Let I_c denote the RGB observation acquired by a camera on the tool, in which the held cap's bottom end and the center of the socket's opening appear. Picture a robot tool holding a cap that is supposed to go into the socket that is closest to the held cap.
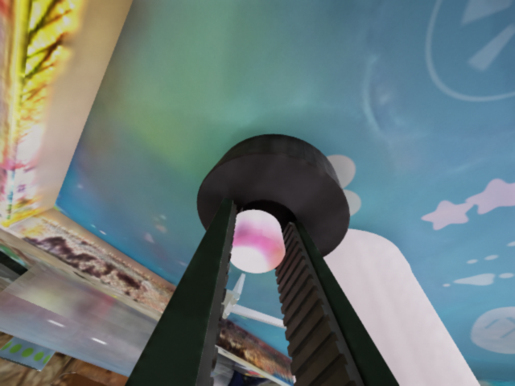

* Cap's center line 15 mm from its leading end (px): x=255, y=254
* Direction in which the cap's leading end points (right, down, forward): [0.00, -0.48, 0.88]
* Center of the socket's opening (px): x=267, y=223
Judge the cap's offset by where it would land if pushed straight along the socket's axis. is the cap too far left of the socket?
yes
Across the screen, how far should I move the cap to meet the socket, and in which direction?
5.5 mm to the right
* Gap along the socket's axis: 6.5 mm
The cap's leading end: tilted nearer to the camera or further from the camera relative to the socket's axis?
Further
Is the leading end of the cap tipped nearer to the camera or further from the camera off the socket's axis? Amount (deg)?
Further, 7.6°
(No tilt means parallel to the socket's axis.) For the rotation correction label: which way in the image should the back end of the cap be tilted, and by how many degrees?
Left, 9.4°
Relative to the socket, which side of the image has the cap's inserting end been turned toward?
Left
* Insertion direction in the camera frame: [0.18, -0.56, 0.81]
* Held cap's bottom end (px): x=255, y=231
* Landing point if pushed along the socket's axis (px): x=257, y=222
